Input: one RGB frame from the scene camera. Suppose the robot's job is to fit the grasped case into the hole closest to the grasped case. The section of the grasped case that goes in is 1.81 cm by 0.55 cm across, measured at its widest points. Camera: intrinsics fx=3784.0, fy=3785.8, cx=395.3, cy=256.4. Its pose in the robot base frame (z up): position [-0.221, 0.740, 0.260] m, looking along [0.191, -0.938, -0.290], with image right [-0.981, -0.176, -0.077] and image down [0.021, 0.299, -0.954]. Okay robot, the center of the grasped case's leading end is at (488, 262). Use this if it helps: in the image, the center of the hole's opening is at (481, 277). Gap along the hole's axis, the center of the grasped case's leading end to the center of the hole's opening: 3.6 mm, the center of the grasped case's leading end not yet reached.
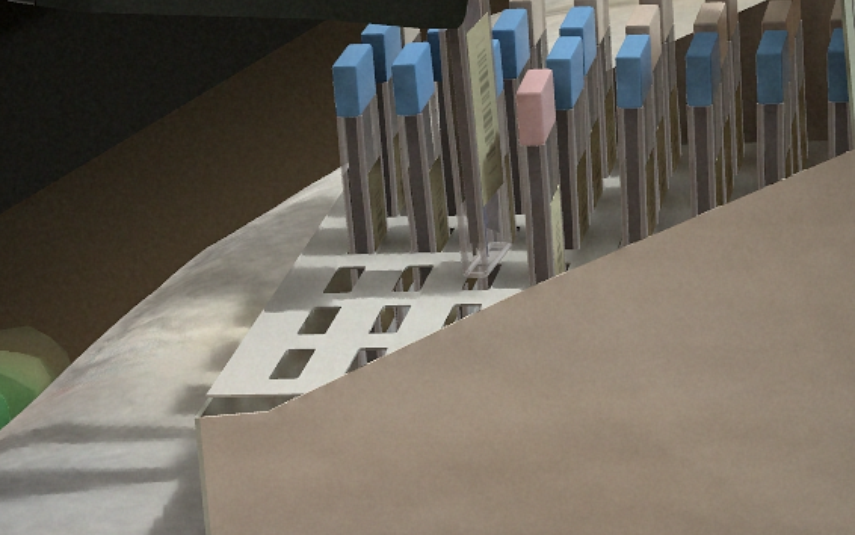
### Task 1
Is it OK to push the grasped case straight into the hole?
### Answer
Not yet. Swing the grasped case's rear end 3 deg away from the camera, pivoting on its lower end. Roll it 8 deg counterclockwise, as seen from its rear end. Shift the grasped case 0.16 cm left and 0.18 cm away from the camera. Then slide it straight in.
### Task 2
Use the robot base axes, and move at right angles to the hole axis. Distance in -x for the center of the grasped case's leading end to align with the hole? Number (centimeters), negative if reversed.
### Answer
-0.18
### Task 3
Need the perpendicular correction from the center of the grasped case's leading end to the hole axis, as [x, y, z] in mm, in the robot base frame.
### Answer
[1.8, -1.5, 0.0]
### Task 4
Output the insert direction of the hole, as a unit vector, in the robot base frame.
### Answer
[0.00, 0.00, -1.00]
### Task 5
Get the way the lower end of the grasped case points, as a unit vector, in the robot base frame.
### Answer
[-0.01, -0.06, -1.00]
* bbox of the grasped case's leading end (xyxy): [462, 246, 514, 278]
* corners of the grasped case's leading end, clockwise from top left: (488, 246), (514, 246), (488, 278), (462, 278)
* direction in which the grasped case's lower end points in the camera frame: [0.10, 0.94, 0.34]
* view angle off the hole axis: 73 deg
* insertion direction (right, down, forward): [0.08, 0.95, 0.29]
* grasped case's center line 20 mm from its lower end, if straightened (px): (481, 165)
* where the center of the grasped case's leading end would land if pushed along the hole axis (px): (489, 279)
